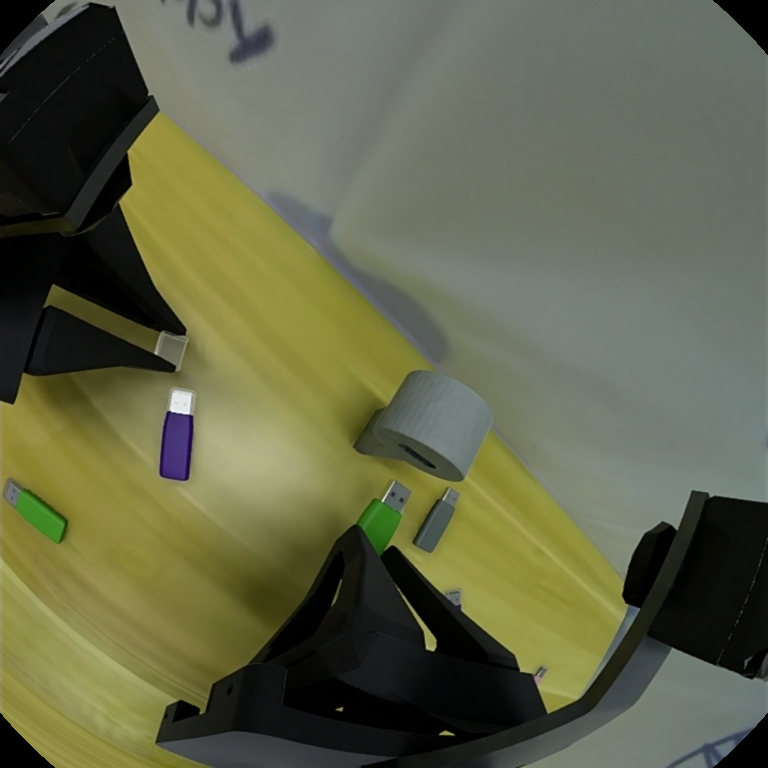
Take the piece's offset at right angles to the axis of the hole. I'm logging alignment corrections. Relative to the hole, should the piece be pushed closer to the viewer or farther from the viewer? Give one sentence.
It should be pushed closer to the viewer.
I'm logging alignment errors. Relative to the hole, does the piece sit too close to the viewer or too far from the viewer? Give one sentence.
It sits too far from the viewer.
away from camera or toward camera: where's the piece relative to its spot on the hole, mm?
away from camera, 4.7 mm
